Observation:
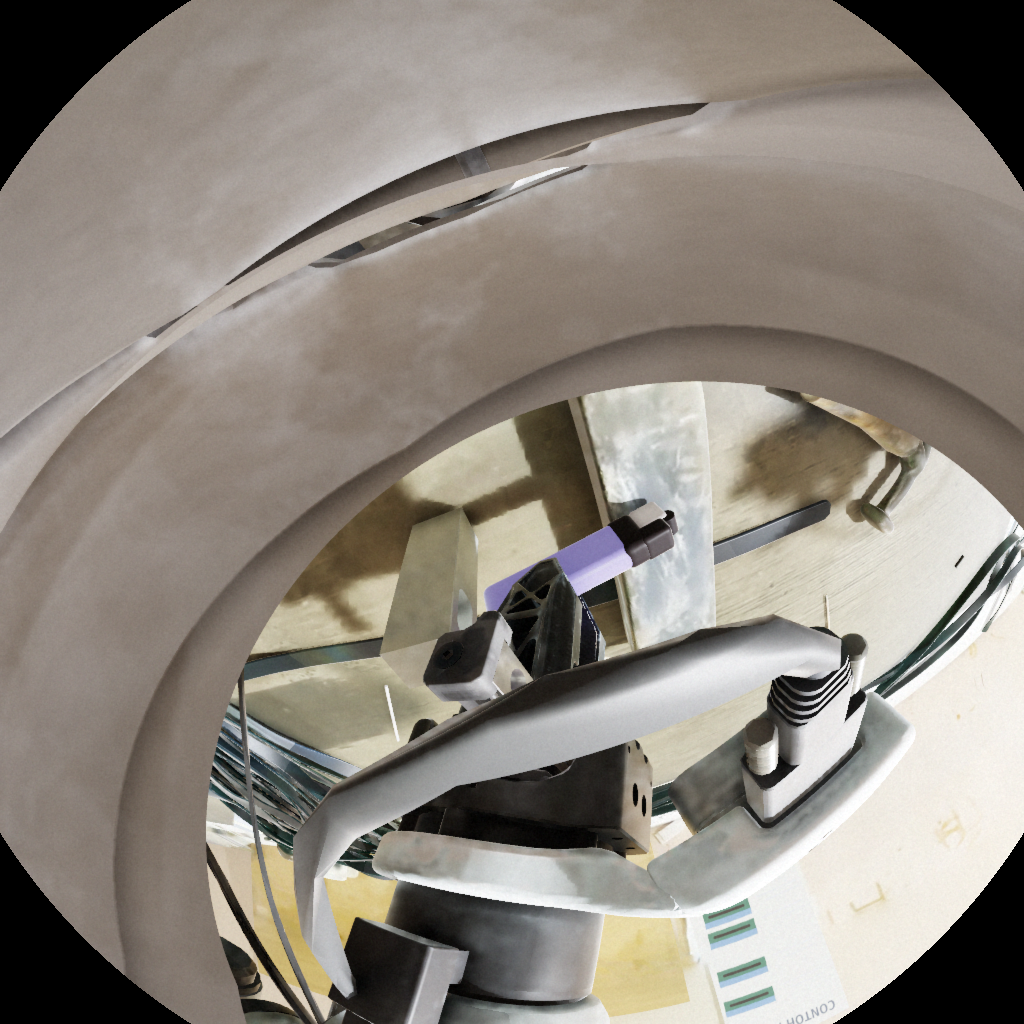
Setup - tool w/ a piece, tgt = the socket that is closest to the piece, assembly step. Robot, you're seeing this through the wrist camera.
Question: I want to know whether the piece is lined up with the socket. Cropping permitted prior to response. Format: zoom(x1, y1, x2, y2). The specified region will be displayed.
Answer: zoom(360, 410, 690, 740)
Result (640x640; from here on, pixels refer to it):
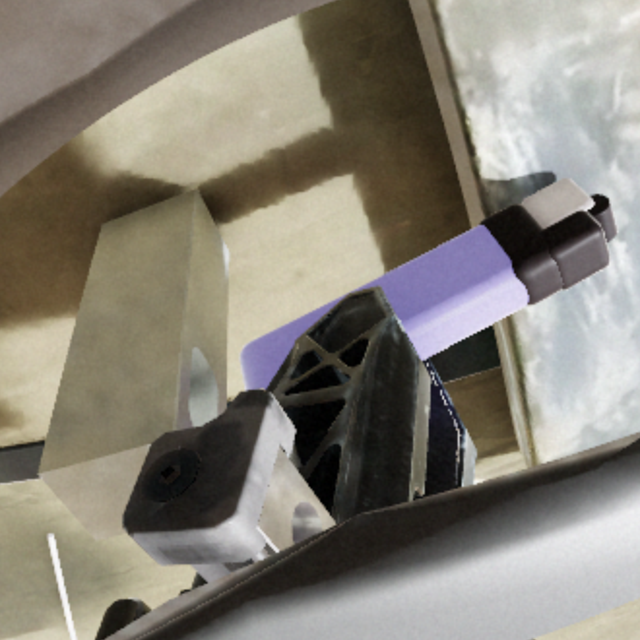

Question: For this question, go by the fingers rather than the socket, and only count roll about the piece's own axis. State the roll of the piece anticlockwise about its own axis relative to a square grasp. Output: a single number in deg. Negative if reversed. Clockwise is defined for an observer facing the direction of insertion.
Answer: 2

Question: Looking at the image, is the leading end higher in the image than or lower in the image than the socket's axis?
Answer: lower

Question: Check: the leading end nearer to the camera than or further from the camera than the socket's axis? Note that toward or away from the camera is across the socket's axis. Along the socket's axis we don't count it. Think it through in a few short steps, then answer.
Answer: Leading end at (249, 391), socket at (204, 398)
Gap along the axis ≈ 6.6 mm
Pushed straight in, it lands at (220, 400)
Its miss has a component of 14.4 px further from the camera
Scale that way ≈ 1.47 px/mm
Offset = 14.4 / 1.47 = 9.8 mm
Answer: further

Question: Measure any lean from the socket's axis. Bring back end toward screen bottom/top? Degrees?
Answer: Toward screen bottom, 8°

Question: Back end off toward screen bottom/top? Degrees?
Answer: Toward screen top, 8°

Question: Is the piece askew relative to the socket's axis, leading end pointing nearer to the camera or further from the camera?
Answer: nearer

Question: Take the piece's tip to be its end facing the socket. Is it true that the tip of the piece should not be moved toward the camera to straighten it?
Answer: Yes

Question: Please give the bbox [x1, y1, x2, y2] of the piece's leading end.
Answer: [235, 353, 263, 432]

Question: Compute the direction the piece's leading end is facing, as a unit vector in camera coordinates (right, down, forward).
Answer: [-0.89, 0.46, 0.07]

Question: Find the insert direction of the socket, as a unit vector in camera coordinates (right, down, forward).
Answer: [-0.93, 0.34, 0.13]

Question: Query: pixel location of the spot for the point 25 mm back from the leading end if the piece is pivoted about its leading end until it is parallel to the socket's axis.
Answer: (363, 354)
